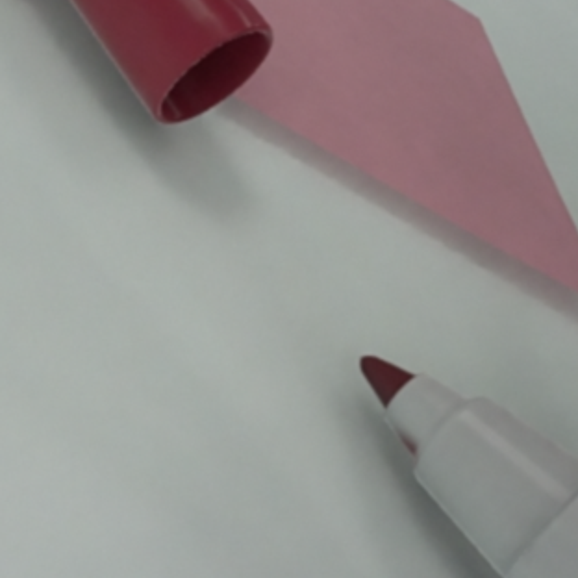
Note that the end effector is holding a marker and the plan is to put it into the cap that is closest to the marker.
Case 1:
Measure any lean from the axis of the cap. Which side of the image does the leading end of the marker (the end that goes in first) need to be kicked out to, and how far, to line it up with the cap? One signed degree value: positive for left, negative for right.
-12°
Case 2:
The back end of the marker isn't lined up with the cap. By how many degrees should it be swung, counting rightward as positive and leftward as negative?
-12°
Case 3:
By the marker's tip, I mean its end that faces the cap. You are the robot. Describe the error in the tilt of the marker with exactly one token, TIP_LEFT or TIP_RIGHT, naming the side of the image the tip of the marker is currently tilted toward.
TIP_LEFT
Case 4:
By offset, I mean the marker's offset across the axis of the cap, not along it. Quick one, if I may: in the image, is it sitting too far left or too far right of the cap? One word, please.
left
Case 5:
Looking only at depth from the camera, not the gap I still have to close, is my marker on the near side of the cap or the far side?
It's on the far side.
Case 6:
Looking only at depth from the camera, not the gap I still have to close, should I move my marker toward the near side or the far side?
Toward the near side.
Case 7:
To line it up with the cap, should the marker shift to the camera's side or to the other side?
the camera's side
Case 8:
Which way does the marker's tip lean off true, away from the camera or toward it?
Away
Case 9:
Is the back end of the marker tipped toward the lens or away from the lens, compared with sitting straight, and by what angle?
Toward the lens, 10°
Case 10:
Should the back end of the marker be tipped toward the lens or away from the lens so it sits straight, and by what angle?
Away from the lens, 10°
